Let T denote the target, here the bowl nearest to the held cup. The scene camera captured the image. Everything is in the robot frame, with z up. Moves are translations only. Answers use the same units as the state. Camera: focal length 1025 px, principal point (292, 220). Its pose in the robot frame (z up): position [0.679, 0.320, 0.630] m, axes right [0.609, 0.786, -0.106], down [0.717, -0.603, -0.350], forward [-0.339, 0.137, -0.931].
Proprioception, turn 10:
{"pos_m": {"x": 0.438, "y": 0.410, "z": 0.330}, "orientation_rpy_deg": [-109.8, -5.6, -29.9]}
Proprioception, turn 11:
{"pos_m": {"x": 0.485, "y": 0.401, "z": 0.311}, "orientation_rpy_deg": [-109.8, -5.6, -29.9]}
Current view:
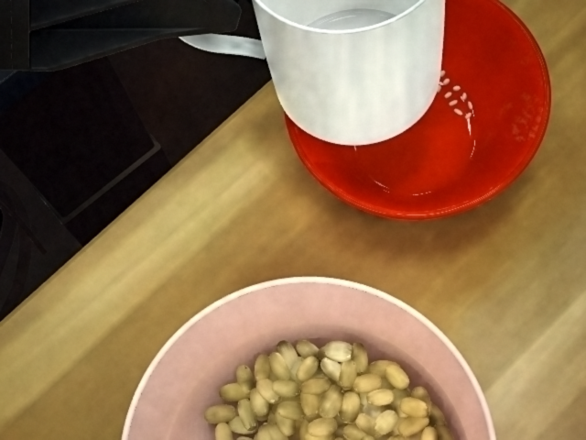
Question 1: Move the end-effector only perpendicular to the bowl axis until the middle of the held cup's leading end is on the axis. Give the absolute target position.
{"x": 0.502, "y": 0.417, "z": 0.311}
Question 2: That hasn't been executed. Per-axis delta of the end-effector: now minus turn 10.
{"x": 0.047, "y": -0.009, "z": -0.019}
